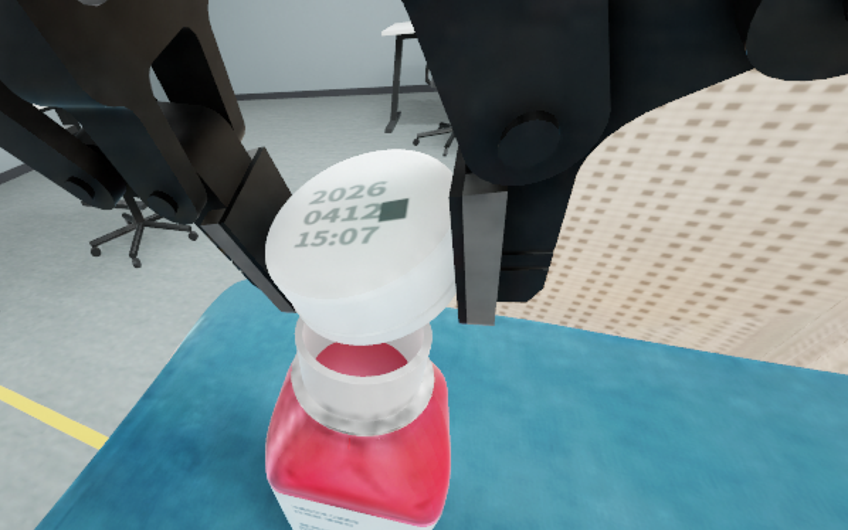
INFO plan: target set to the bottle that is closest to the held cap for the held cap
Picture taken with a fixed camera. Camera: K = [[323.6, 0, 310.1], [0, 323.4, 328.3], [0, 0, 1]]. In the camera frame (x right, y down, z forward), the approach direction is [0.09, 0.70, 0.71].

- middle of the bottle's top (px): [361, 327]
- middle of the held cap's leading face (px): [371, 269]
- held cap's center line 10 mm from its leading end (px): [359, 239]
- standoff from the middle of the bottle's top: 13.0 mm
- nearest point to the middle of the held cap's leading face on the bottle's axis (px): [362, 286]
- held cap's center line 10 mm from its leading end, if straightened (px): [373, 230]
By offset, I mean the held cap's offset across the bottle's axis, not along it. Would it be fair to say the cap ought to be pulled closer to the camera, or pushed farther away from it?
pulled
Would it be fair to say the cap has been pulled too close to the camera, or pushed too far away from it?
pushed
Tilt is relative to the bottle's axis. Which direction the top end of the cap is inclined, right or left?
It is inclined to the left.
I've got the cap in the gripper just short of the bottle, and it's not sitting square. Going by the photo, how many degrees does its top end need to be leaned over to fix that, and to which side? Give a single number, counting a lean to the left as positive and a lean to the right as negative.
-16°
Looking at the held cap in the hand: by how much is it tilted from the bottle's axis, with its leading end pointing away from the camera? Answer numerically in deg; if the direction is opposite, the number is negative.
15
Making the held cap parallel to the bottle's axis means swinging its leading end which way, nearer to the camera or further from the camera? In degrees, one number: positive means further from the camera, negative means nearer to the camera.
-15
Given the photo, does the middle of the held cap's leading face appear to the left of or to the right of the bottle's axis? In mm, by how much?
2.0 mm right
